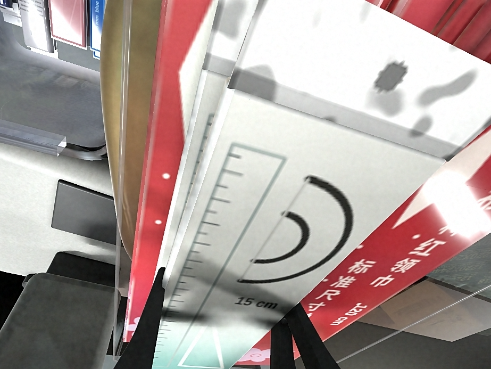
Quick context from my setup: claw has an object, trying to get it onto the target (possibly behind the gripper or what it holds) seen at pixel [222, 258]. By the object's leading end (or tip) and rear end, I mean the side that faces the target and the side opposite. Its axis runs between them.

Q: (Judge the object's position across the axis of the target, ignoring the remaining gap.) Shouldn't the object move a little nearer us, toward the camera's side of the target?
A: Yes

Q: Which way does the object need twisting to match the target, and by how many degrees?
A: Counterclockwise, 2°

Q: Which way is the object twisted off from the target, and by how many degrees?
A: Clockwise, 2°

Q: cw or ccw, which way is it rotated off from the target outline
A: cw

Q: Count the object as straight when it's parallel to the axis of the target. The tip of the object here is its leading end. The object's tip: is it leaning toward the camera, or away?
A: away

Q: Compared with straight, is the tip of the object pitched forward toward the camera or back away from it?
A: The tip is pitched back away from the camera.
